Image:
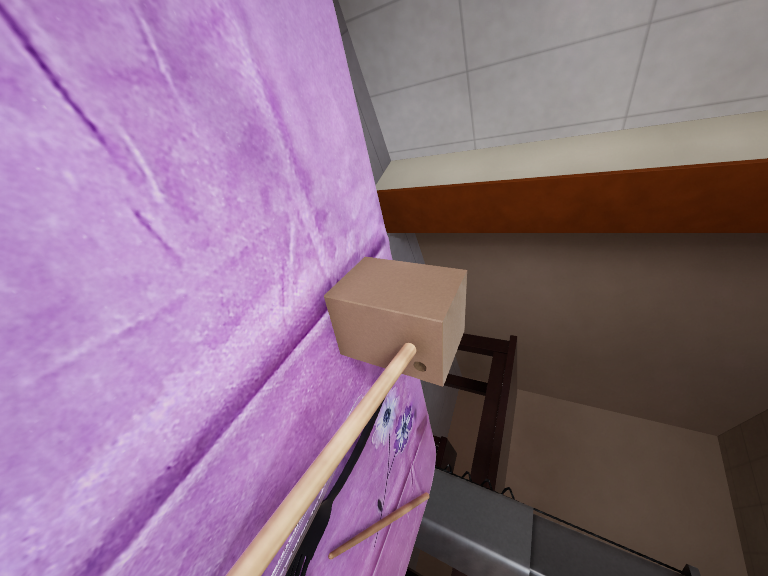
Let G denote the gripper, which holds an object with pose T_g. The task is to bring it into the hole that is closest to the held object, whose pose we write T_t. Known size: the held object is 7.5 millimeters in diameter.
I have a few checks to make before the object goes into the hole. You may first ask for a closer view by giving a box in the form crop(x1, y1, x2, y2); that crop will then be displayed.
crop(350, 290, 460, 400)
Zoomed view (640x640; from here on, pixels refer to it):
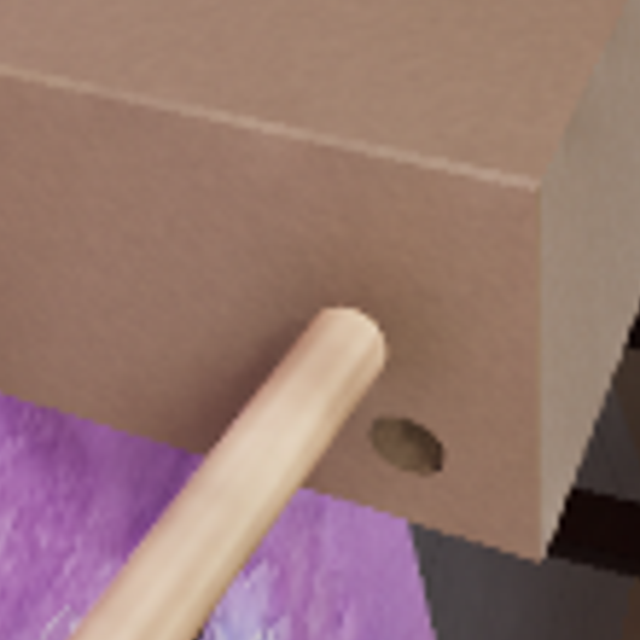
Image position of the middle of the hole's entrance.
(406, 445)
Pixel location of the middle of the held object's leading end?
(352, 338)
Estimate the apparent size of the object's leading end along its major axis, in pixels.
82
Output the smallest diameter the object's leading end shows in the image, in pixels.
58
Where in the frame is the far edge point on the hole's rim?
(395, 467)
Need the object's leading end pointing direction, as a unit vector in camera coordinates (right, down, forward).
[0.48, -0.40, 0.78]
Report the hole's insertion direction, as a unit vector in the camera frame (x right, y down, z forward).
[0.44, -0.54, 0.71]
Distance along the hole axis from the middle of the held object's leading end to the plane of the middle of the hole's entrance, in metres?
0.0043 m
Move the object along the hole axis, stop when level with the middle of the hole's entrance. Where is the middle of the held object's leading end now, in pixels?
(368, 307)
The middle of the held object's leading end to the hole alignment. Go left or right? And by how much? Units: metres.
0.0094 m right
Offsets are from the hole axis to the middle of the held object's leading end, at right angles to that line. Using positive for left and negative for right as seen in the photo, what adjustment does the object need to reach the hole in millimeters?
-9.4 mm
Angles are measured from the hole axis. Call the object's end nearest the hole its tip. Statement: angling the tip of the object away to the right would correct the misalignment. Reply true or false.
false
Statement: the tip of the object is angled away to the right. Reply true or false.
true
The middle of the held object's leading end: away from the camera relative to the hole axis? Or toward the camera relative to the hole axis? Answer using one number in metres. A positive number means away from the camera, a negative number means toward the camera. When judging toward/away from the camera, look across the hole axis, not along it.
-0.0163
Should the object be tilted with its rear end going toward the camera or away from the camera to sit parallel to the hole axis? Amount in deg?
8° away
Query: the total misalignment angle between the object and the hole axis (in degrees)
9
